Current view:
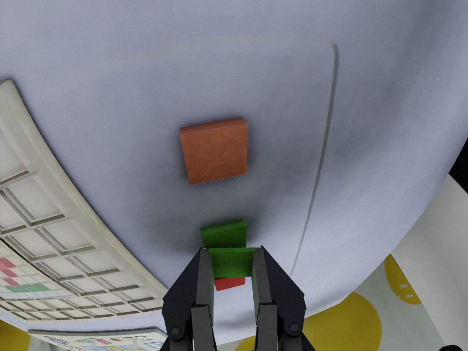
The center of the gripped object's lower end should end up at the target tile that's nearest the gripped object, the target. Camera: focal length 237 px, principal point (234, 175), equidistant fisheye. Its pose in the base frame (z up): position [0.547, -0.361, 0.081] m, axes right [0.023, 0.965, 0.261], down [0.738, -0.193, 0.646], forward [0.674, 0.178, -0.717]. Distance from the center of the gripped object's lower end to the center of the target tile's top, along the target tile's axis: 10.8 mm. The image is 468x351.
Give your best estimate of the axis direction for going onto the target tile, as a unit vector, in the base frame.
[0.00, 0.00, -1.00]
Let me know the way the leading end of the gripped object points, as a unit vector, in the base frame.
[0.19, 0.21, -0.96]
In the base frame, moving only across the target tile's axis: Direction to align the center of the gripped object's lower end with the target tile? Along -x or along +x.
-x
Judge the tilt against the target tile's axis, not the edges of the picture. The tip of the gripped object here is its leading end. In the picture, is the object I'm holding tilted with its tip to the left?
No
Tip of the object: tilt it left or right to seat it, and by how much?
Left by 11°
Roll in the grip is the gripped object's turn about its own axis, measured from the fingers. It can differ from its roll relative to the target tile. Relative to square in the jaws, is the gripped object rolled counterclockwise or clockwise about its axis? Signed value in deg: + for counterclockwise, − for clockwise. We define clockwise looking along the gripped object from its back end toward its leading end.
-1
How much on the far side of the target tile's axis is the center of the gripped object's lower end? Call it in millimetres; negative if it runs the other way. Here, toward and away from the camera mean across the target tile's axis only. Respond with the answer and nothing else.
5.7
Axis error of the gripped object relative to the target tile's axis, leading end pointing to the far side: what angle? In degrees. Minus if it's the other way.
13
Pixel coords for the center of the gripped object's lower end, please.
(231, 261)
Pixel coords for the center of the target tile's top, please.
(226, 242)
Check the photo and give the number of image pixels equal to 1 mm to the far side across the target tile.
0.9
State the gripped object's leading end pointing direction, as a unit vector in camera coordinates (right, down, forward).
[-0.04, -0.52, 0.86]
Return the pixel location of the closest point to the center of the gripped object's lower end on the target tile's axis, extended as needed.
(230, 257)
